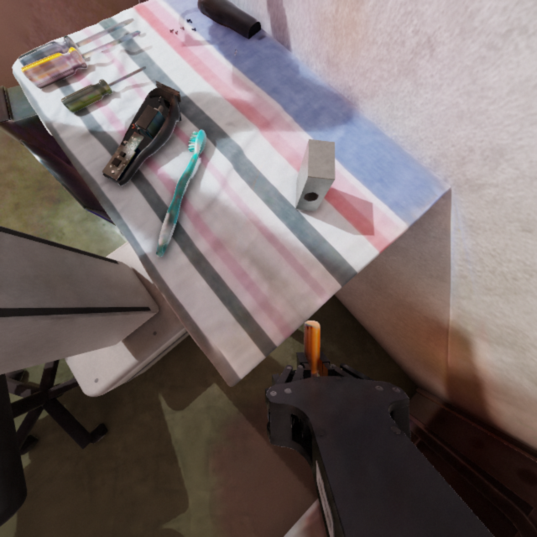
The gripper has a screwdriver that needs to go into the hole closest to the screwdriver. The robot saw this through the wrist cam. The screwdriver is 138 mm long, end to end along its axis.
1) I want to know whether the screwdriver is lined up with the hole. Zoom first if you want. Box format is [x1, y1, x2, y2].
[120, 160, 420, 460]
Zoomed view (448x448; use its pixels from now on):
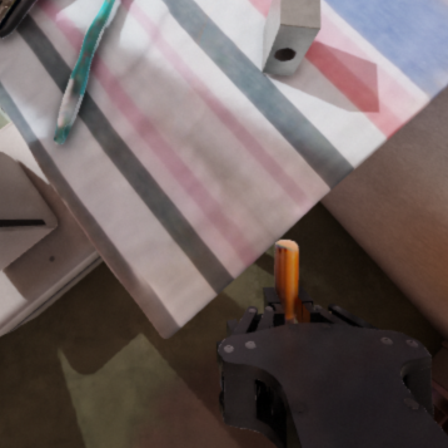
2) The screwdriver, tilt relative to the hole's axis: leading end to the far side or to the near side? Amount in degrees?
15.2° to the near side
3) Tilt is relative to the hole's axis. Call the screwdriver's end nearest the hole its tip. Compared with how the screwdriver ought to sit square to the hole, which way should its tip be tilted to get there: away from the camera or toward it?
Away from the camera
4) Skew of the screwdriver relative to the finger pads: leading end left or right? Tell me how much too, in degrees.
1.0° right
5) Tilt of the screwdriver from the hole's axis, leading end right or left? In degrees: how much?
0.8° left
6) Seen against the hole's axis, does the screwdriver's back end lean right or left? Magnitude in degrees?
0.8° right
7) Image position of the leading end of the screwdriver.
(286, 241)
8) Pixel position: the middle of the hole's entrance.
(284, 54)
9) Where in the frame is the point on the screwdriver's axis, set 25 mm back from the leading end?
(286, 279)
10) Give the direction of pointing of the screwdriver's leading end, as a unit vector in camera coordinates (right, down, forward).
[-0.01, -1.00, -0.04]
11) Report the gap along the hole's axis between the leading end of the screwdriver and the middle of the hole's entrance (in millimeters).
138.2
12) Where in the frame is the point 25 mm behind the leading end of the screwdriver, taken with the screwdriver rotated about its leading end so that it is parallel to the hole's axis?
(285, 282)
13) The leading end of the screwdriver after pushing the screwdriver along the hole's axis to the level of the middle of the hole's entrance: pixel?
(289, 53)
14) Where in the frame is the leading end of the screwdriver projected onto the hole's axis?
(281, 240)
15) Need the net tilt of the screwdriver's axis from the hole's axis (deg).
15.2
